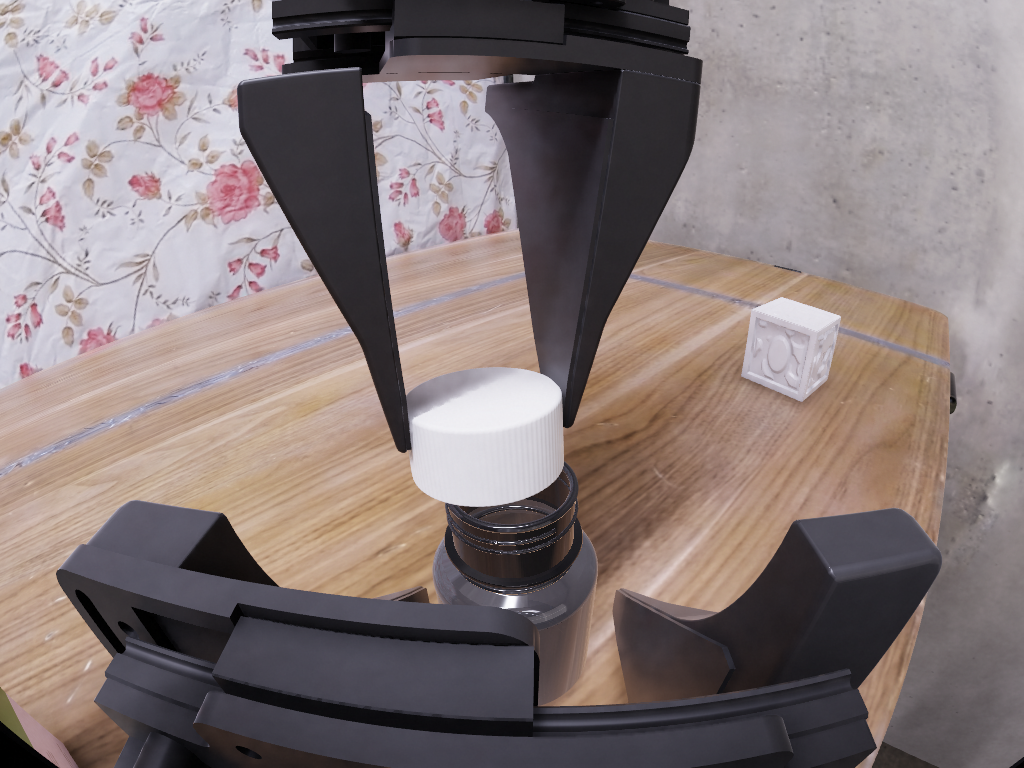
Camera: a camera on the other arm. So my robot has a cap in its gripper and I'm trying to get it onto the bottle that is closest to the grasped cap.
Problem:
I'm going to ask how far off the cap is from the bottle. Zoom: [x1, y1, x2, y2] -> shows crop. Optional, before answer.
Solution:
[330, 310, 600, 580]
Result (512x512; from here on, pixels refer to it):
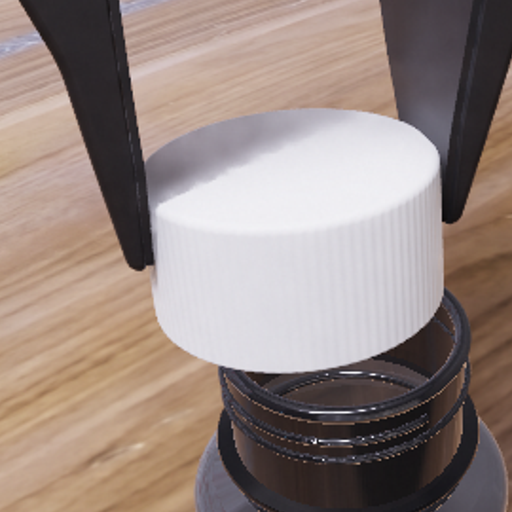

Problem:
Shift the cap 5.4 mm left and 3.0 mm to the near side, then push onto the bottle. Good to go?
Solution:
No. That move goes the wrong way. Swing the cap's tail end 6° to the near side, pivoting on its lower end. Shift the cap 5.4 mm right and 3.0 mm to the near side. Then slide it straight on.

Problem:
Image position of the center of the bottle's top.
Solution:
[342, 326]

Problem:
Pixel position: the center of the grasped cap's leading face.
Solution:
[299, 290]

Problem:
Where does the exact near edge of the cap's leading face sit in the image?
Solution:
[300, 373]

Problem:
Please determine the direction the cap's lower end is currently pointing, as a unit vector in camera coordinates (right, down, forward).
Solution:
[0.06, 0.93, 0.36]

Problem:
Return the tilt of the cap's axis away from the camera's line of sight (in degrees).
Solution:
60

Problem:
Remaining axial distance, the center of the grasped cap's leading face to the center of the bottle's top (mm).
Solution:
4.0 mm

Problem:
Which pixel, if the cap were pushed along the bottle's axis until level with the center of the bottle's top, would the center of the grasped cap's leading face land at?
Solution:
[300, 315]
